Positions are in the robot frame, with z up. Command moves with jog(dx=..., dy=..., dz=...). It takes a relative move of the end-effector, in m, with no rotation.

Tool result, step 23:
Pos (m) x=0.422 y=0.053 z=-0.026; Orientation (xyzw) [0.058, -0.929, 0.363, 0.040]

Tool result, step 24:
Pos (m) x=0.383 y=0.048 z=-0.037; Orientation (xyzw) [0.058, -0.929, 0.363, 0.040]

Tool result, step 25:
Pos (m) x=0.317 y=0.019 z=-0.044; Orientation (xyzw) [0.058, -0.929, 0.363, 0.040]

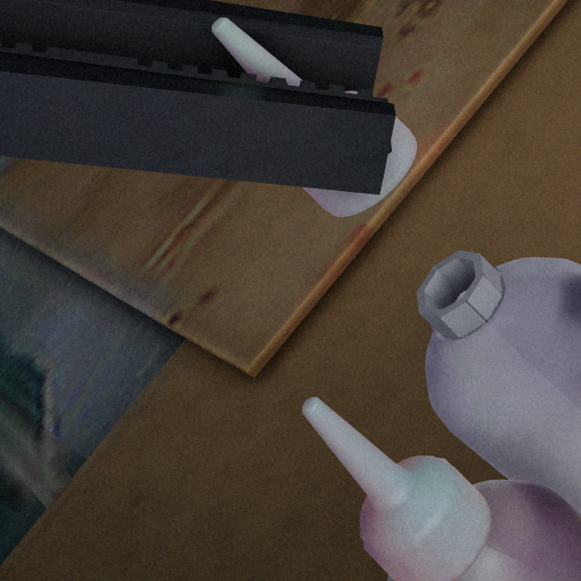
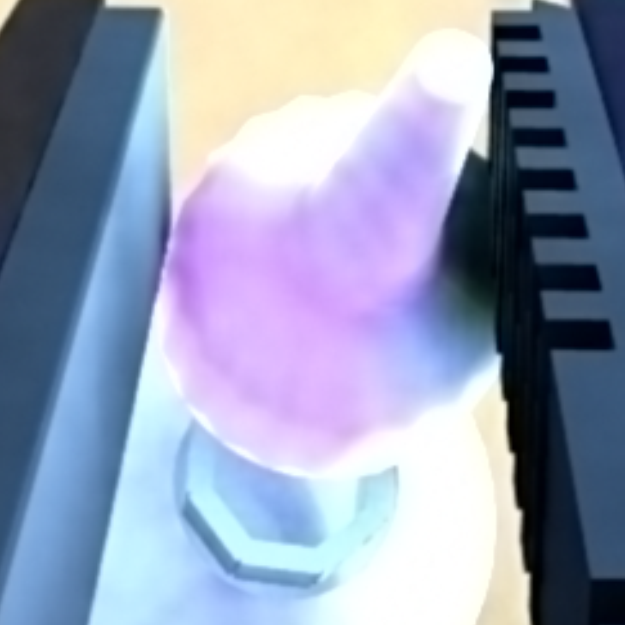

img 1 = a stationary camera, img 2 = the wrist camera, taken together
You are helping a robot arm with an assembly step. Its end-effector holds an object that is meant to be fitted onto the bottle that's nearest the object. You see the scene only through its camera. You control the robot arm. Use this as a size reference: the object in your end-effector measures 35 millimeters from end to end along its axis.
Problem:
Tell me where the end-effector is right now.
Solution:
x=0.317 y=0.019 z=-0.044
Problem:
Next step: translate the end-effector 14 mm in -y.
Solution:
jog(dx=0.000, dy=-0.014, dz=0.000)
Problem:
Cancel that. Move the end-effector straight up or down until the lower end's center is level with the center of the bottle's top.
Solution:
jog(dx=0.000, dy=0.000, dz=-0.023)
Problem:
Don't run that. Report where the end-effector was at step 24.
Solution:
x=0.383 y=0.048 z=-0.037
